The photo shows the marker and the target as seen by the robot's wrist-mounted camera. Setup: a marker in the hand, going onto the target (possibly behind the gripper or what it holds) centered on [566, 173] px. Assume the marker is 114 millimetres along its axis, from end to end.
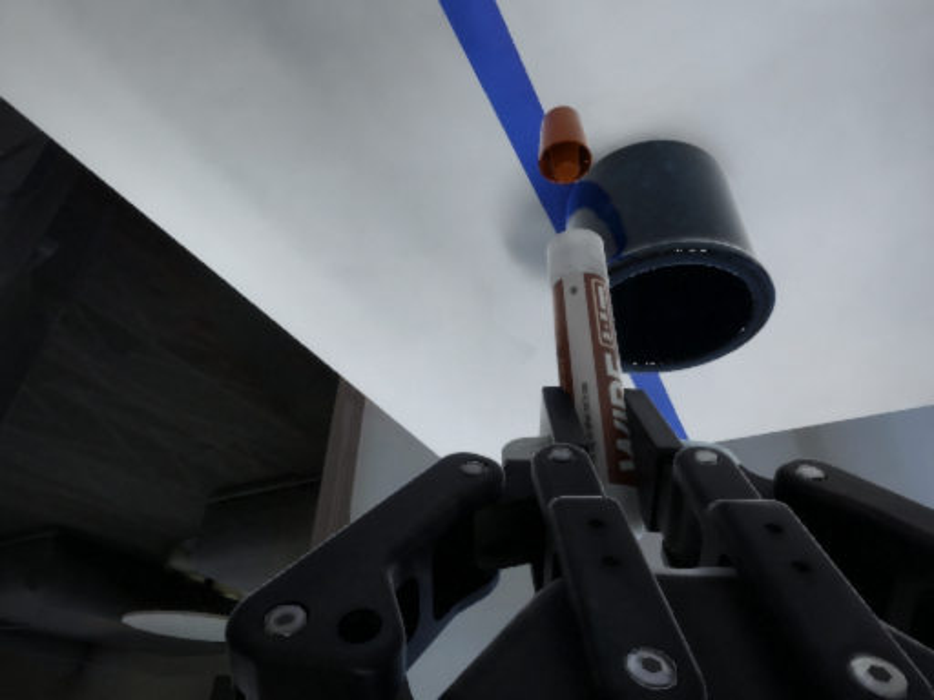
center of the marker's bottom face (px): x=574, y=247
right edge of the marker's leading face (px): x=602, y=243
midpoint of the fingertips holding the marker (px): x=589, y=421
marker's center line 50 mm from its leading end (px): x=590, y=385
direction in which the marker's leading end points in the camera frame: [0.00, -0.86, 0.51]
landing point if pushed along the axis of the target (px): x=568, y=183
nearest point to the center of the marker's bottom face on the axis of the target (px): x=572, y=236

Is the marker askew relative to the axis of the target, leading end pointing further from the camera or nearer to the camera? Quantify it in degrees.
nearer, 5°

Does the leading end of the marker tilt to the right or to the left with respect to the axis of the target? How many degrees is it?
left, 1°

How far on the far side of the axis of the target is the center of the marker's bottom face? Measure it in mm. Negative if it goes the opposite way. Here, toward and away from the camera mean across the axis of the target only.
5

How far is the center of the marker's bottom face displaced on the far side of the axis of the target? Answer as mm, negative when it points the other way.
5
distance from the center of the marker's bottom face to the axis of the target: 5 mm
